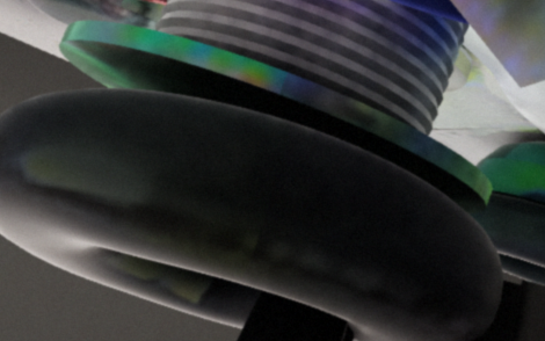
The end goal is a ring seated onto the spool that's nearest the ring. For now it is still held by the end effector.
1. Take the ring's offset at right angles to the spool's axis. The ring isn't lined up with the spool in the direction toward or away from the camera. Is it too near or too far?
Too far

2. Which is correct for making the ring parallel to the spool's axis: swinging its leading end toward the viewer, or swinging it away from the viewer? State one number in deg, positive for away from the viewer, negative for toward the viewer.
-9

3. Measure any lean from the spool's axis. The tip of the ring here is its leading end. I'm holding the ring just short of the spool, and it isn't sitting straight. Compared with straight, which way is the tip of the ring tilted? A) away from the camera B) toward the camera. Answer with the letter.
A

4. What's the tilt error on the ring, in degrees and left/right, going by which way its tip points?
4° left

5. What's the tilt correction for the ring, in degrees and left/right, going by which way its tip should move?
4° right
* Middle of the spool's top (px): x=274, y=135
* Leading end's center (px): x=253, y=190
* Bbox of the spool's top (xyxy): [61, 40, 484, 212]
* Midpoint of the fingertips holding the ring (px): x=411, y=298
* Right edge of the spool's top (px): x=478, y=213
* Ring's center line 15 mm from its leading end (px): x=227, y=275
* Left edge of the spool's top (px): x=61, y=55
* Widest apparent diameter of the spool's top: 453 px
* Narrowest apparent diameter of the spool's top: 65 px
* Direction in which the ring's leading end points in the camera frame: [0.26, -0.93, 0.25]
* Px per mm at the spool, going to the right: 6.0
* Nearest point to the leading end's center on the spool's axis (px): x=253, y=189
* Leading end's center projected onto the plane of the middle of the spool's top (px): x=273, y=138
